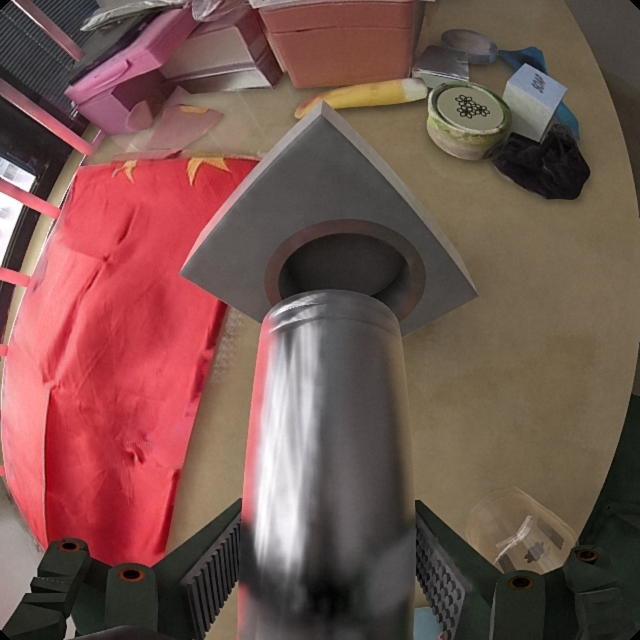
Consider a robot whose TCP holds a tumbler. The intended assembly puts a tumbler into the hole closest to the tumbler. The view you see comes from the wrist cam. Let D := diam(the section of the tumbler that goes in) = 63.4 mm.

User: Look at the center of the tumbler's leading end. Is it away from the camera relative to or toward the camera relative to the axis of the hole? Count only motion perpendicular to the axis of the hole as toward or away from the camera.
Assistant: Away
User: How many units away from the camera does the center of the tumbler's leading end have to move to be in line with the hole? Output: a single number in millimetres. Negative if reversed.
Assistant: -5.7
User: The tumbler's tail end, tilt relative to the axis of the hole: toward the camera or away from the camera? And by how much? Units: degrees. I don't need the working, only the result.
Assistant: Away, 7°
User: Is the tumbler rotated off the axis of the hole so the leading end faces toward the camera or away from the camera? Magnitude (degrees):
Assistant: Toward, 7°
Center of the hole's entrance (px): [345, 289]
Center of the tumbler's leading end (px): [330, 329]
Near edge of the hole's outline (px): [345, 232]
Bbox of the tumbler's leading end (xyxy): [264, 287, 396, 358]
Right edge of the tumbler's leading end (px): [396, 328]
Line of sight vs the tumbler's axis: 58°
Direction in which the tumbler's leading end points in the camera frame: [0.02, -0.84, 0.55]
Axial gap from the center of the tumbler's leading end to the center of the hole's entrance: 20.2 mm
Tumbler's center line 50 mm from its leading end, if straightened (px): [329, 432]
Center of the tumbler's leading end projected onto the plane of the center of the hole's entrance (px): [330, 297]
